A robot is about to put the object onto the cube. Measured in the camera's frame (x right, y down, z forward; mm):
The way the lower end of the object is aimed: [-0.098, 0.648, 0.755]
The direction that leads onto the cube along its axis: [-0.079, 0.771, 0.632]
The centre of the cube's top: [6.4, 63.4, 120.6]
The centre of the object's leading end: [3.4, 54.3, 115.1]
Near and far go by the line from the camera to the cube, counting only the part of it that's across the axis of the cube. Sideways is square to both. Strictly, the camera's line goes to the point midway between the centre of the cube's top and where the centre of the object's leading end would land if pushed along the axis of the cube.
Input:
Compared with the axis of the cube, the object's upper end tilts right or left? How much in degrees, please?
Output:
Right, 4 degrees

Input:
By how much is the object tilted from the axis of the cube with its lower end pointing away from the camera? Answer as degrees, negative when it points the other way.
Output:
9

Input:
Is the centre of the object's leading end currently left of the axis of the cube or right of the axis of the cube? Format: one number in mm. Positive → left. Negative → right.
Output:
4.1

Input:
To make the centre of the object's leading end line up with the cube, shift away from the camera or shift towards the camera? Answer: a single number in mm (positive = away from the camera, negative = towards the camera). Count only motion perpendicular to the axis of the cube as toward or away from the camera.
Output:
-0.4
